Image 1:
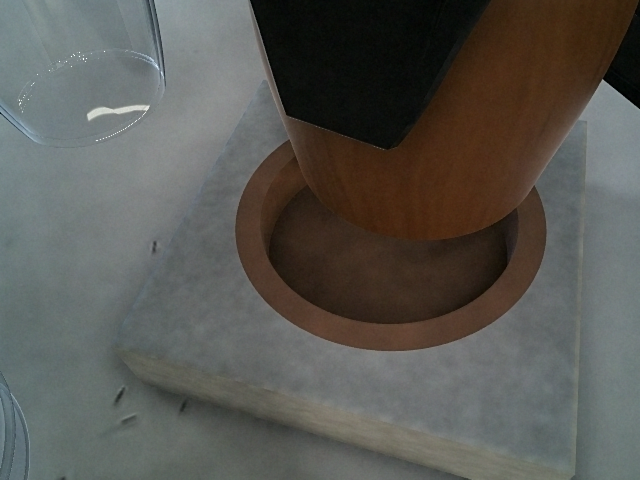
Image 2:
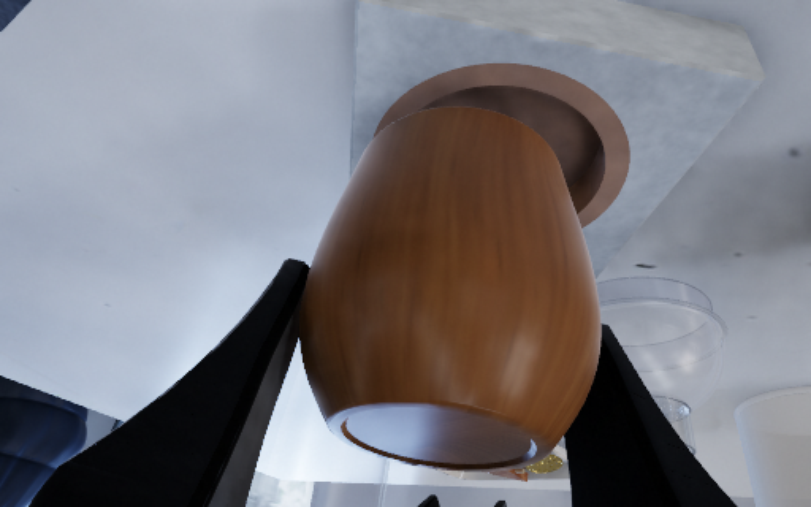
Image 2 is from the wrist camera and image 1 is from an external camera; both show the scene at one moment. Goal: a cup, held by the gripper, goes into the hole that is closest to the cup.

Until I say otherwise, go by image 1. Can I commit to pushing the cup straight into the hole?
No. Shift the cup 7.4 mm left and 11.5 mm towards the camera. Then push it straight in.
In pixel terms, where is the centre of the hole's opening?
(386, 210)
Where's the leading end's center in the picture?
(415, 146)
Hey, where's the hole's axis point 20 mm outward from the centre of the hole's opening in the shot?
(387, 160)
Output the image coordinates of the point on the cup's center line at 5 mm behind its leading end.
(417, 132)
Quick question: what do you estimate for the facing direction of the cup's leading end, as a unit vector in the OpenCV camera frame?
[0.07, 0.58, 0.81]
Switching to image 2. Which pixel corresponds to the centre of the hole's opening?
(493, 175)
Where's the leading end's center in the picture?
(457, 188)
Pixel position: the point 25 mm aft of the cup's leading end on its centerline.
(452, 250)
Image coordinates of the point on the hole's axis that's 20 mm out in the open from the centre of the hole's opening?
(490, 219)
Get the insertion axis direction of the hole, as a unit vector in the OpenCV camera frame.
[0.15, -0.81, 0.57]
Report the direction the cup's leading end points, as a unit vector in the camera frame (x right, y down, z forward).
[0.12, -0.80, 0.59]
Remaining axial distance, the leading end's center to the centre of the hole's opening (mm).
14.5 mm
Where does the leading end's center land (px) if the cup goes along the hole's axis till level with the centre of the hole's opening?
(461, 157)
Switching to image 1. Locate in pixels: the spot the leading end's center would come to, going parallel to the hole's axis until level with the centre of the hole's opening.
(413, 182)
